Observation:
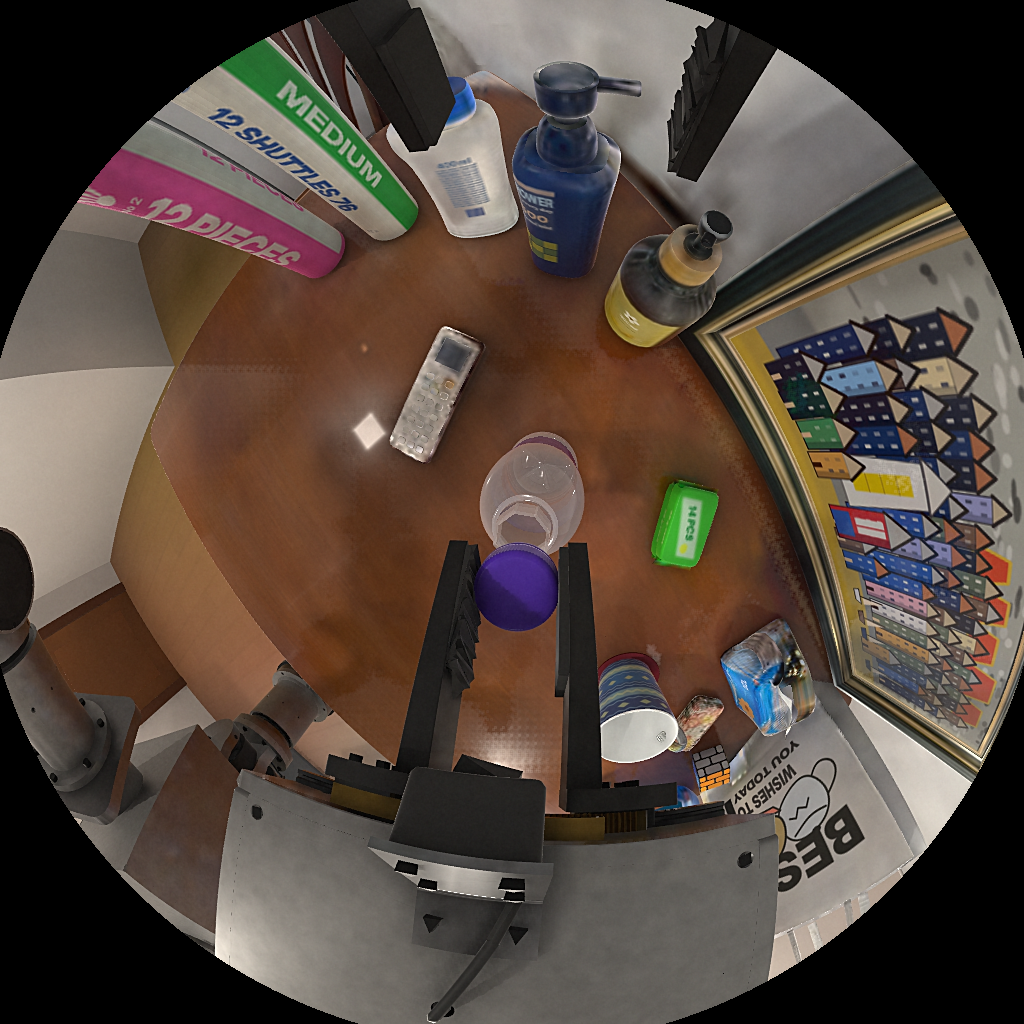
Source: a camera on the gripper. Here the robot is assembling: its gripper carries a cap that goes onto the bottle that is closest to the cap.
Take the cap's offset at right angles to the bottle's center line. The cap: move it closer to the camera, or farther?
Closer
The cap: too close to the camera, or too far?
Too far
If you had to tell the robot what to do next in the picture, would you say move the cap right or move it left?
I'd say move it left.
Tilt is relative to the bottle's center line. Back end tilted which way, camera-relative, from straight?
Toward the camera.
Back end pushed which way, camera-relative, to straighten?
Away from the camera.
